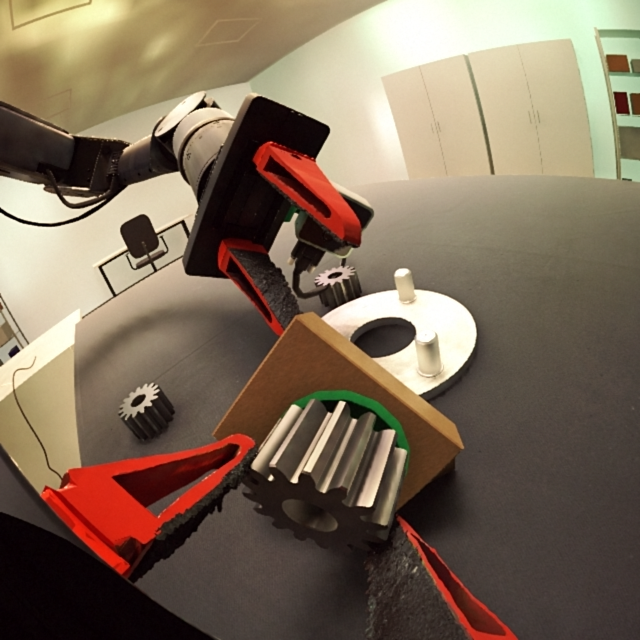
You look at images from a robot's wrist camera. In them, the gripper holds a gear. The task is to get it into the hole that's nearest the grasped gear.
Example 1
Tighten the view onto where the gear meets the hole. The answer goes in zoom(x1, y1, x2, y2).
zoom(240, 300, 490, 550)
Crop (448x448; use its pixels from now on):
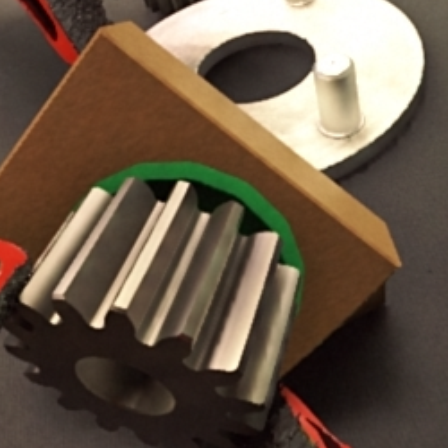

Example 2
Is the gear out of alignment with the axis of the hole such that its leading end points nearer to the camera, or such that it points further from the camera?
nearer

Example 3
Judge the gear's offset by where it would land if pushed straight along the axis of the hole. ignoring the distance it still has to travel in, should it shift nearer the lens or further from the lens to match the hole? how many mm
further from the lens, 10.1 mm

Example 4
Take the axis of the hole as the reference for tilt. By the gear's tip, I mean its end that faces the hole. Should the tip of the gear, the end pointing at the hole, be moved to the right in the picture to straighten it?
No

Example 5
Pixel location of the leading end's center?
(180, 268)

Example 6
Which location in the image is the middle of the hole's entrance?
(175, 280)

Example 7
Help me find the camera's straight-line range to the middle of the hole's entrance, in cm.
12.1 cm

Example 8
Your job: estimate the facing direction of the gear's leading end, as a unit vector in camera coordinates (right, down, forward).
[0.37, -0.45, 0.82]

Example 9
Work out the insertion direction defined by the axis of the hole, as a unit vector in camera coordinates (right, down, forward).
[0.24, -0.08, 0.97]

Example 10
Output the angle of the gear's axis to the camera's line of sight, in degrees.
53.0

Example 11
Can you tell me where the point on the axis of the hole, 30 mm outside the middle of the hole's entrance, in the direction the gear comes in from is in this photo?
(139, 365)

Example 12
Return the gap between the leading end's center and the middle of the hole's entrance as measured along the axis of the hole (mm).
13.3

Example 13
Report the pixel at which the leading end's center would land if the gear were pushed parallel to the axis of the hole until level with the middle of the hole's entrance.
(192, 238)

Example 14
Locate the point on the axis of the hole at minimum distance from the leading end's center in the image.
(162, 313)

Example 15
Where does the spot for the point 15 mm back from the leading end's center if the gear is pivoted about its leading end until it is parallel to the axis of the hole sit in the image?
(162, 311)

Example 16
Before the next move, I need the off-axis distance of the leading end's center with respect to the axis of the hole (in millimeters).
10.1
